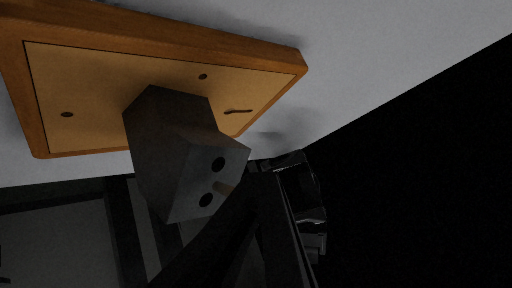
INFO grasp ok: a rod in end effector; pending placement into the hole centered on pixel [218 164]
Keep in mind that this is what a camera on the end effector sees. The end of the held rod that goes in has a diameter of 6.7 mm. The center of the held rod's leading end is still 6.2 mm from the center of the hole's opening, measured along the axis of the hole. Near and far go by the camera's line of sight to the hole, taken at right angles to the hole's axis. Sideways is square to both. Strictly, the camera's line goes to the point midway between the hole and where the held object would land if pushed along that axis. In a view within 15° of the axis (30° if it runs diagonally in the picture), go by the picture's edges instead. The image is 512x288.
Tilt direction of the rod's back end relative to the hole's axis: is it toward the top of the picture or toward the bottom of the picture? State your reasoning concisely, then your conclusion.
Leading end at (215, 185)
10 mm back along its center line: (229, 191)
If it were straight, that would be at (228, 195)
The difference has a component of 4.1 px toward the top of the picture
At about 2.12 px/mm, that's 4.1 / 2.12 = 1.9 mm
Its back end leans asin(1.9 / 10) = 11° that way, so its leading end points toward the bottom of the picture
Final answer: up
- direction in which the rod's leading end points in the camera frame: [-0.77, -0.18, 0.61]
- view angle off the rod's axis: 46°
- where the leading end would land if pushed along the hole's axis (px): (208, 180)
